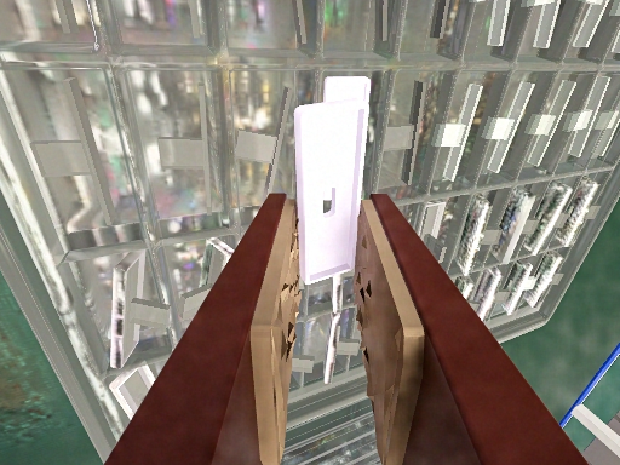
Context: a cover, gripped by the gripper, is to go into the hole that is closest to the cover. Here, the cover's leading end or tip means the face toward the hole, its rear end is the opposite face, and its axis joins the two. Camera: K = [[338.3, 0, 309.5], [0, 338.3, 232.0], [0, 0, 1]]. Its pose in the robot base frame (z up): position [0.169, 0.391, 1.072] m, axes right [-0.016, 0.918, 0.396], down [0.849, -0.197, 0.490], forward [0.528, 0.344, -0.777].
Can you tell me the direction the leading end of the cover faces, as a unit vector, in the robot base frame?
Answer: [-0.06, -0.03, -1.00]
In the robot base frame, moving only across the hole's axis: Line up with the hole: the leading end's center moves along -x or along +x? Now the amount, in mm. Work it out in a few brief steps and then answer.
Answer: Move right ≈ 0.7 mm, along [-0.02, 1.00, 0.00]
Move down in the image ≈ 1.6 mm, along [1.00, 0.02, 0.00]
x: 0.7 × -0.02 + 1.6 × 1.0 = 1.6 mm
Answer: +x, 1.6 mm
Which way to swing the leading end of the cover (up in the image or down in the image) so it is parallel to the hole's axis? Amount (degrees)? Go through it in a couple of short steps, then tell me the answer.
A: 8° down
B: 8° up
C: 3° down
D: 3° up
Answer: Leading end at (325, 198)
10 mm back along its center line: (352, 226)
If it were straight, that would be at (351, 223)
The difference has a component of 3.3 px down in the image
At about 5.13 px/mm, that's 3.3 / 5.13 = 0.6 mm
Its rear end leans asin(0.6 / 10) = 3° that way, so its leading end points up in the image
Answer: C
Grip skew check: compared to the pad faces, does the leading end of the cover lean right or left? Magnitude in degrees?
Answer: left, 26°
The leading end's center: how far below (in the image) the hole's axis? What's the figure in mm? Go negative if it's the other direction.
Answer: -1.6
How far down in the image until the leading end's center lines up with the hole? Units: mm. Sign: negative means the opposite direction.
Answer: 1.6
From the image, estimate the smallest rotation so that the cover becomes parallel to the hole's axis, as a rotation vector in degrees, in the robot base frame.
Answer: [2, -4, 0]
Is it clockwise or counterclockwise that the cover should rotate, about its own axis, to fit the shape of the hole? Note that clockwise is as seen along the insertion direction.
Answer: clockwise
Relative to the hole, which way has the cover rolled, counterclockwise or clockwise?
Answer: counterclockwise
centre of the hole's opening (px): (275, 153)
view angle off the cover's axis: 40°
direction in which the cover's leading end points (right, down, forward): [-0.42, -0.54, 0.73]
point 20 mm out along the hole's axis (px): (303, 181)
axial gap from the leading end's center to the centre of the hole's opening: 32.5 mm
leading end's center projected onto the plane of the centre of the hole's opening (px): (272, 148)
